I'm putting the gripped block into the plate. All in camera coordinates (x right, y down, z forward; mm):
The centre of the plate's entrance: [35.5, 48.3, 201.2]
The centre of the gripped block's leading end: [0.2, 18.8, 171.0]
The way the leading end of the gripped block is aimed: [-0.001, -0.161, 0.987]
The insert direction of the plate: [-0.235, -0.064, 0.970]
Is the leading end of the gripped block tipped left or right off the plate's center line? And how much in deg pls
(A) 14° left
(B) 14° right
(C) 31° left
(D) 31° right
B

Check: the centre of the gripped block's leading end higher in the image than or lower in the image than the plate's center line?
higher

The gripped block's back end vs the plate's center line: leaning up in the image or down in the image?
down

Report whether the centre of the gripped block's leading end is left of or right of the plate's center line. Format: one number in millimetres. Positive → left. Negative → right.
40.9
